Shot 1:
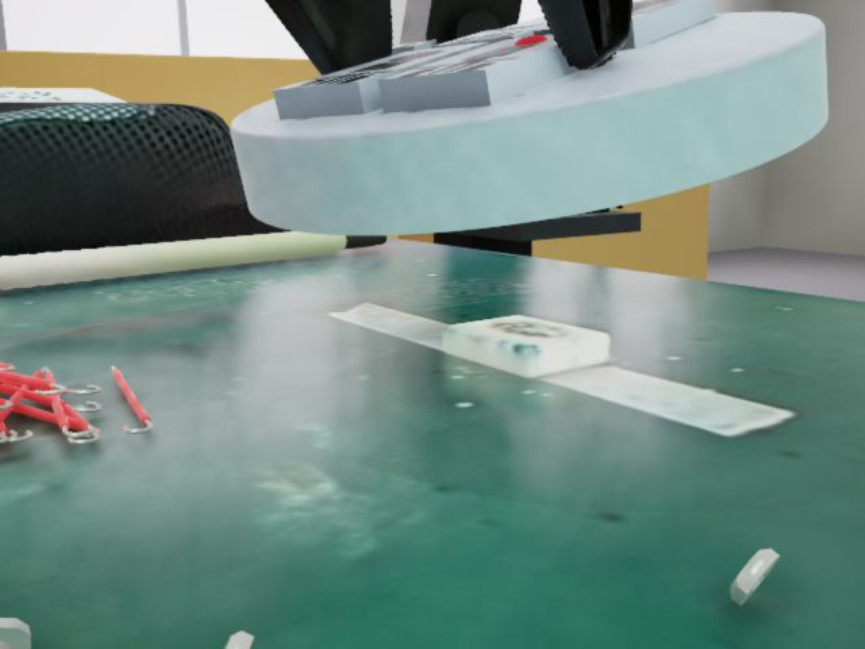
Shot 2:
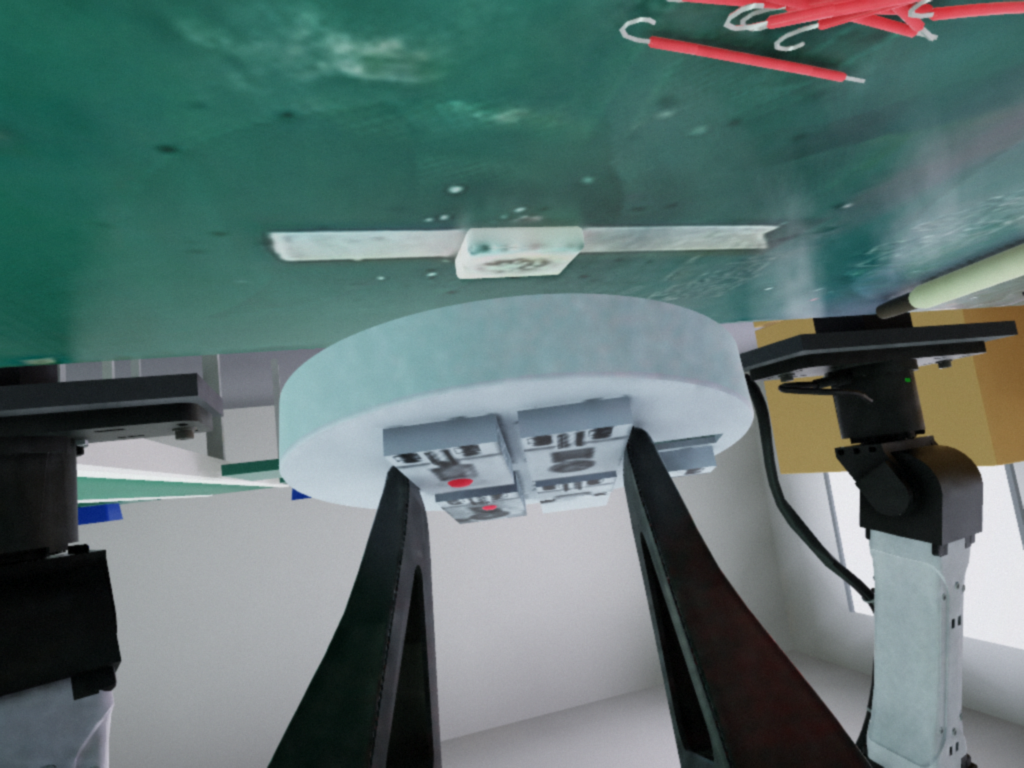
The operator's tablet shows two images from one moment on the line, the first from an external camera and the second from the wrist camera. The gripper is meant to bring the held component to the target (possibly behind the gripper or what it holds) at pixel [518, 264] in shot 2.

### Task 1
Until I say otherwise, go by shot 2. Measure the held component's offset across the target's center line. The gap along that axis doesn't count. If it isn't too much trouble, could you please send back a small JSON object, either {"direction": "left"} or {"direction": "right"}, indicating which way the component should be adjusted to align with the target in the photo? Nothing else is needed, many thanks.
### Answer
{"direction": "right"}

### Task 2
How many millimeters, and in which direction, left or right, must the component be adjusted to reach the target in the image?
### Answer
5 mm, right

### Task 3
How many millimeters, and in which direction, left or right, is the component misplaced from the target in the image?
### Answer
5 mm, left

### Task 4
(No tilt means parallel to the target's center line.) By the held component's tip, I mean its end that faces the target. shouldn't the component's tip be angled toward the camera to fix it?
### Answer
yes

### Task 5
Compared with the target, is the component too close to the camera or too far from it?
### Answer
Too close

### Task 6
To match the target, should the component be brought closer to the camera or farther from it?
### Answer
Farther

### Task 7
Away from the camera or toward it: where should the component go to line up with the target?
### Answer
Away from it
